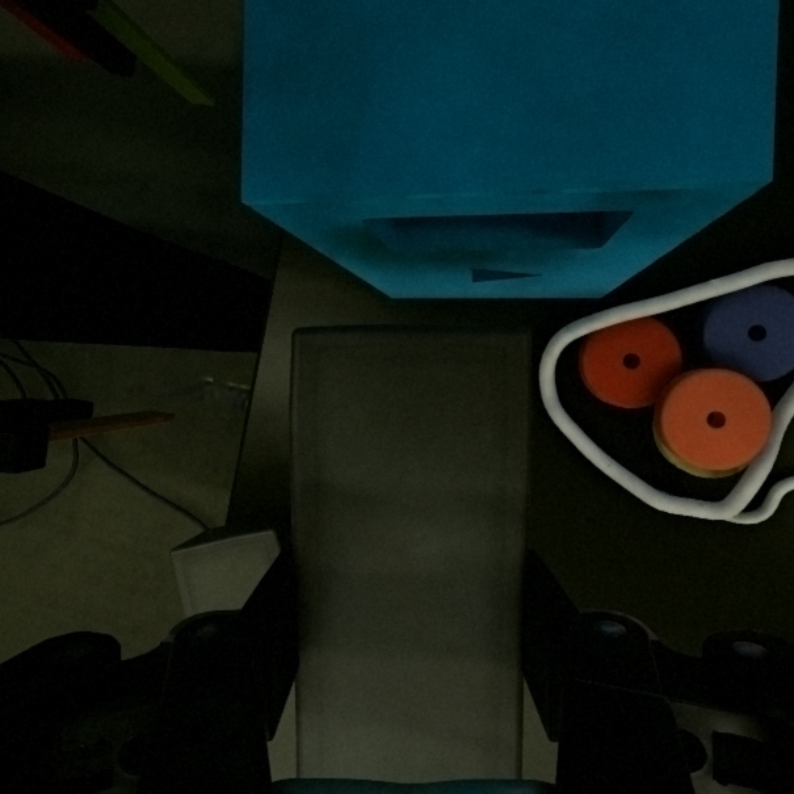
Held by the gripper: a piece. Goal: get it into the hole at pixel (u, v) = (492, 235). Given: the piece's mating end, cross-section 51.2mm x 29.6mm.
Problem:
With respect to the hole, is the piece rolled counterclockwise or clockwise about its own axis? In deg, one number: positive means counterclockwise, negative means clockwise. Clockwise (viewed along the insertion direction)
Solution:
-10
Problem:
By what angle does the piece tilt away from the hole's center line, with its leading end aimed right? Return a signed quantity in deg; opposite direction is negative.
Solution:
-1
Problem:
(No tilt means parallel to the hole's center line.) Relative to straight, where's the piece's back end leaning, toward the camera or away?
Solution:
It's leaning away from the camera.
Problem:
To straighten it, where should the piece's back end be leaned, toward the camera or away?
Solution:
It should be leaned toward the camera.
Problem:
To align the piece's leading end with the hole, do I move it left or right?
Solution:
right
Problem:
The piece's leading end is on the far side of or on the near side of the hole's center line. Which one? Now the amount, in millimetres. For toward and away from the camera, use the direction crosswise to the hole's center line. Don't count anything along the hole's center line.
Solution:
far side, 3.6 mm
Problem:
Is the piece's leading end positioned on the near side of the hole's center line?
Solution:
no
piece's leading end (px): (411, 323)
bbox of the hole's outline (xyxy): [360, 210, 635, 252]
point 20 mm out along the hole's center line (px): (489, 325)
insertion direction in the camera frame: [0.02, -1.00, -0.02]
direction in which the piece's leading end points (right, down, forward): [0.01, -1.00, -0.09]
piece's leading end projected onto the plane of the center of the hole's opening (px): (413, 238)
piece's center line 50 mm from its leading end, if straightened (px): (405, 537)
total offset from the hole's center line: 18.2 mm
